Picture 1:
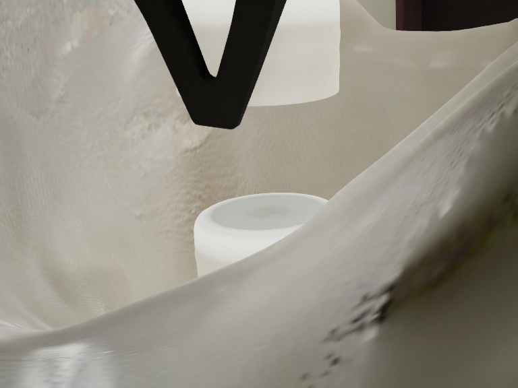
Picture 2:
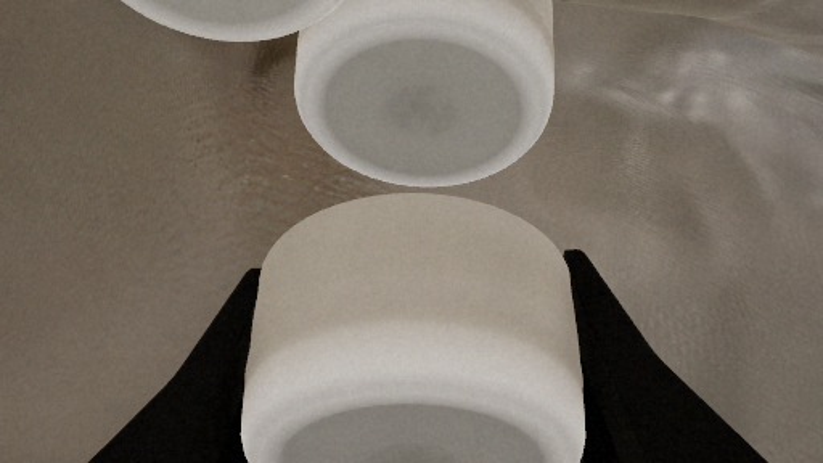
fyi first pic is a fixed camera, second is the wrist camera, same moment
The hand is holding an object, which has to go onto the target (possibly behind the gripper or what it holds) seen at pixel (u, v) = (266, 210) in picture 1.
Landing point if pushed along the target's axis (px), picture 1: x=266, y=210
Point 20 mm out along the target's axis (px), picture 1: x=262, y=154
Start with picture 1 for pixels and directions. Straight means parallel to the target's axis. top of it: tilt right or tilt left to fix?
left
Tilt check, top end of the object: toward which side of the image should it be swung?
Left
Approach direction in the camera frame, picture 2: [0.04, -0.82, 0.58]
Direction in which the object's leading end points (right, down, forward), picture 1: [0.02, 0.94, 0.34]
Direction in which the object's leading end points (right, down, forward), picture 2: [0.01, -0.77, 0.64]
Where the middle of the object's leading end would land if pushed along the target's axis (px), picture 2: x=423, y=115
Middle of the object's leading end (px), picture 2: x=415, y=296
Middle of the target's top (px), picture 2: x=424, y=115
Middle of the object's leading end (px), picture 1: x=257, y=89
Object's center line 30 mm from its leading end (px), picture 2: x=412, y=457
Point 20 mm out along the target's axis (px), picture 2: x=420, y=194
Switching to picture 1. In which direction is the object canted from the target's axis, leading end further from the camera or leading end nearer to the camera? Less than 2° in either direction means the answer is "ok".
Further
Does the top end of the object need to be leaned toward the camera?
No
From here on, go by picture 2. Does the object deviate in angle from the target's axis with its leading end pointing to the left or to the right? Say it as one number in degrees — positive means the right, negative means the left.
-1
